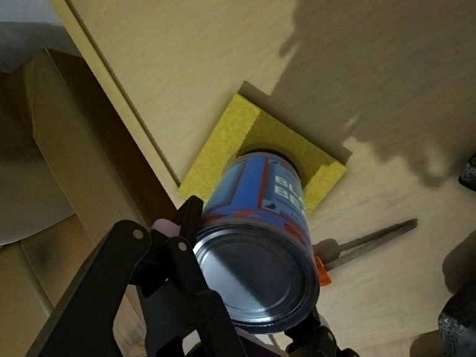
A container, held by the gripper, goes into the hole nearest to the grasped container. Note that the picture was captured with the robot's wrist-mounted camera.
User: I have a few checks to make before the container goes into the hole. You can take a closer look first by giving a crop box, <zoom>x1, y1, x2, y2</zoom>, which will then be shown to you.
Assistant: <zoom>150, 70, 410, 330</zoom>
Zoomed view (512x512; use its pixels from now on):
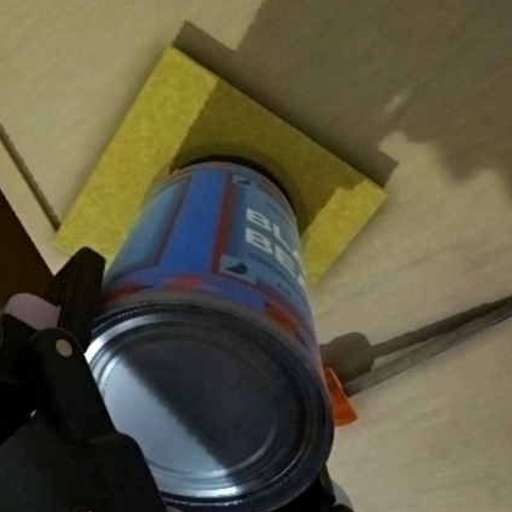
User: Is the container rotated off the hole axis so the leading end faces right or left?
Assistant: left
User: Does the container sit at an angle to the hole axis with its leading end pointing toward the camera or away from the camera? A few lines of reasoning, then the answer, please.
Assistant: If it were straight, the container would be seen about 17° from end-on
It's seen about 26° from end-on
Its back end leans 26 - 17 = 9° away from the camera, so its leading end points toward the camera
Answer: toward
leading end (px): (217, 236)
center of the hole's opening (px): (221, 227)
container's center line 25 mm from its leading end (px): (212, 261)
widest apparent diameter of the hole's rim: 146 px
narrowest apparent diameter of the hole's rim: 140 px
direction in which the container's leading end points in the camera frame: [0.16, -0.38, 0.91]
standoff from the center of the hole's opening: 19.4 mm
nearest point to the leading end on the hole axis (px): (217, 237)
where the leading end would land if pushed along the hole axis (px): (221, 226)
